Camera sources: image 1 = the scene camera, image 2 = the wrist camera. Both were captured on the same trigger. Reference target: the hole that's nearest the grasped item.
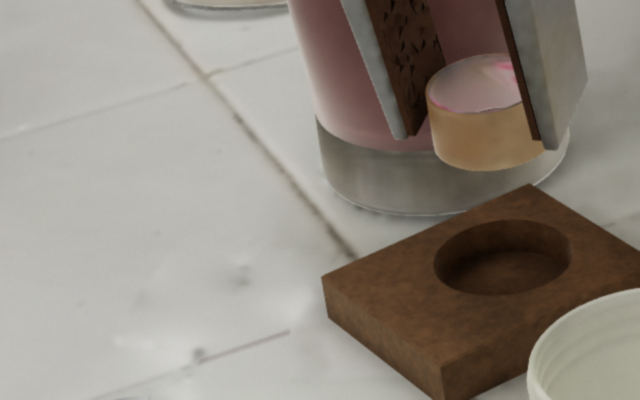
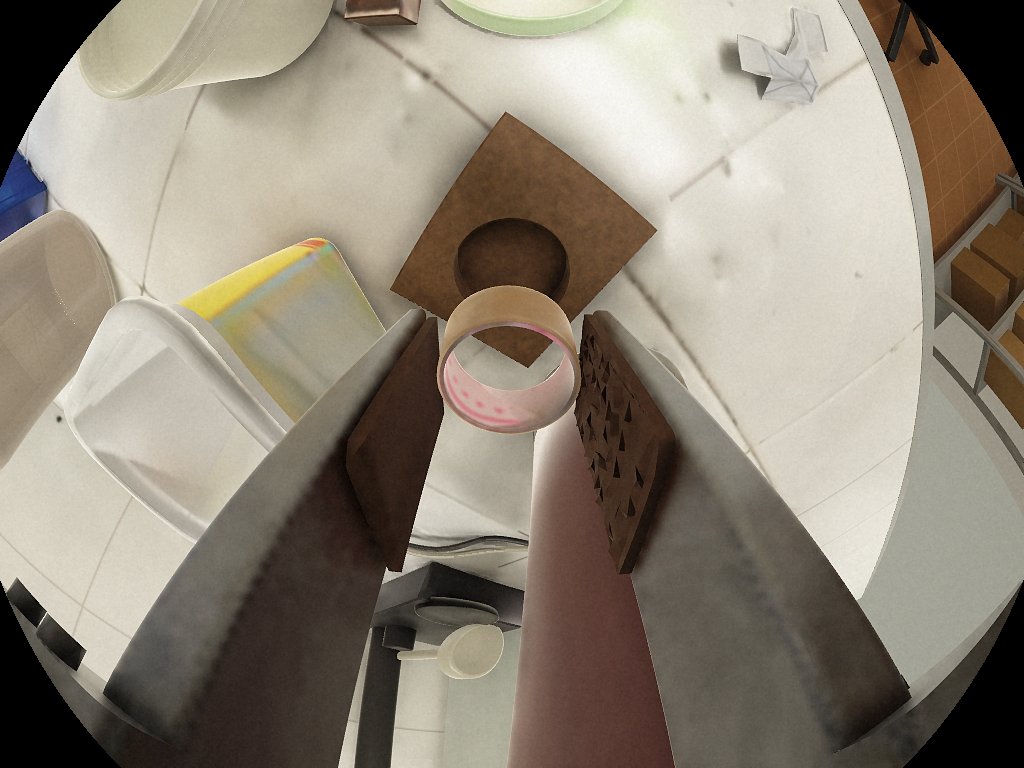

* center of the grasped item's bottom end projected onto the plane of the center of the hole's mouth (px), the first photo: (510, 248)
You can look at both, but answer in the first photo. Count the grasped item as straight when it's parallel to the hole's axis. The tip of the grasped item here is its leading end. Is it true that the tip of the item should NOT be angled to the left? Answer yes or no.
no
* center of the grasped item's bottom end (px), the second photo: (508, 345)
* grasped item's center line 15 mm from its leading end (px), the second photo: (507, 381)
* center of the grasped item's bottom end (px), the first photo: (495, 137)
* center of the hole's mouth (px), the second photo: (511, 274)
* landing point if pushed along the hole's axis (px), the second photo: (510, 286)
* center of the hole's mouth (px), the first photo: (504, 256)
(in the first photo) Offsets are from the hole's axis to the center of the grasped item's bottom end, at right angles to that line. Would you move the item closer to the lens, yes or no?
Yes
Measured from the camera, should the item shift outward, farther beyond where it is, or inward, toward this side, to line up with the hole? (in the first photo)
Inward
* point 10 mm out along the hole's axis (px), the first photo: (499, 223)
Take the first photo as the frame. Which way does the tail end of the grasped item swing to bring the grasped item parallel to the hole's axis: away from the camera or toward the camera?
away
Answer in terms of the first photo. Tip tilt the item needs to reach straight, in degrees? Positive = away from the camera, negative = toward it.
-3°
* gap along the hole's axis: 33.4 mm
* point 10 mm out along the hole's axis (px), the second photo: (510, 288)
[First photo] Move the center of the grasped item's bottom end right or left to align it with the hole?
left
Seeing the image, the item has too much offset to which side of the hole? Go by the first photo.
The right
